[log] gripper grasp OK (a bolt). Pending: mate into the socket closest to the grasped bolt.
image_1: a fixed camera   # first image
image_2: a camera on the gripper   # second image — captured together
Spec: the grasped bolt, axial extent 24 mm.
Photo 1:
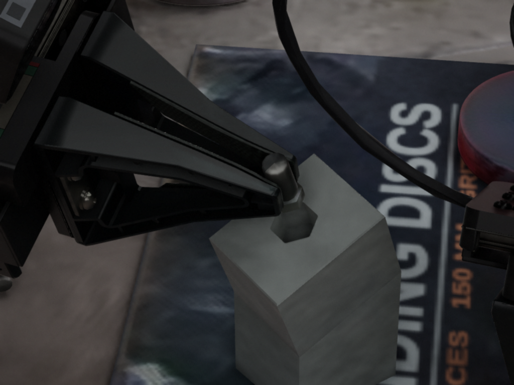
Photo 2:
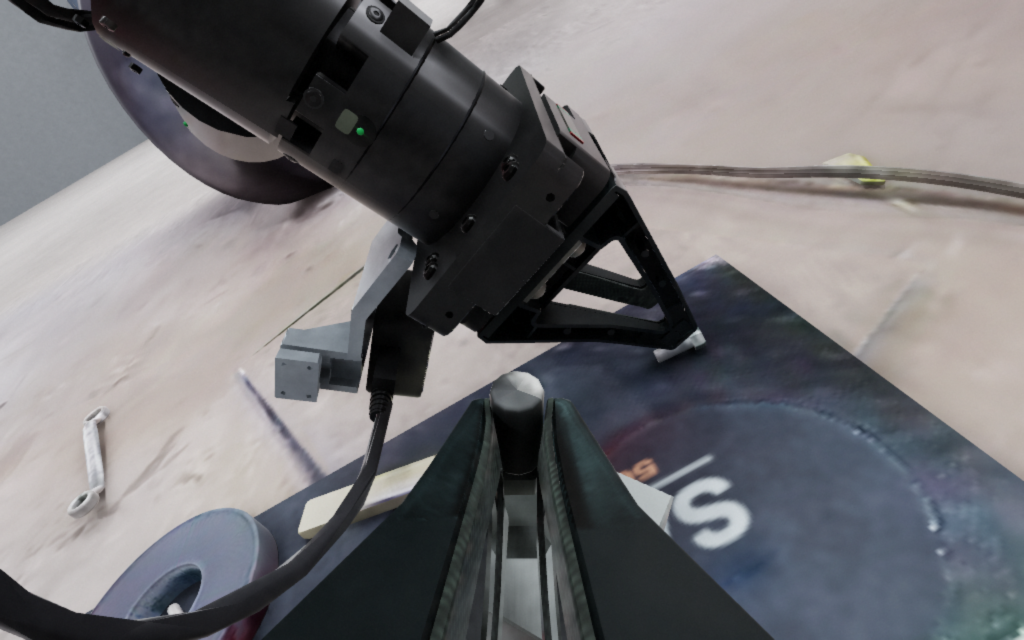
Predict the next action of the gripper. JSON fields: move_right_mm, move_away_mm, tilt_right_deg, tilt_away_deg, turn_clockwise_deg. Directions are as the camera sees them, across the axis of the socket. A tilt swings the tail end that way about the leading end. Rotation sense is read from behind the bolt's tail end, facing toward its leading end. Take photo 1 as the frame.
{"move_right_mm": -1.2, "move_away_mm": 0.9, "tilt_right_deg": 1, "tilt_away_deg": 1, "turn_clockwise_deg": 0}
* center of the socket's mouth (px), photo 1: (294, 222)
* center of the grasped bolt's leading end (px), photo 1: (289, 200)
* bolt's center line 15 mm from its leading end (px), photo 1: (279, 177)
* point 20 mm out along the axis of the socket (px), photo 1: (282, 191)
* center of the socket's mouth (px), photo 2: (519, 523)
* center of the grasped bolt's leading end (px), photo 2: (517, 474)
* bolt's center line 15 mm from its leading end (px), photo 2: (518, 424)
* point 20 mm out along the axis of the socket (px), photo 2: (517, 464)
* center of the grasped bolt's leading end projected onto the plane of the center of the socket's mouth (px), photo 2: (519, 516)
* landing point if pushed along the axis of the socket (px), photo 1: (298, 223)
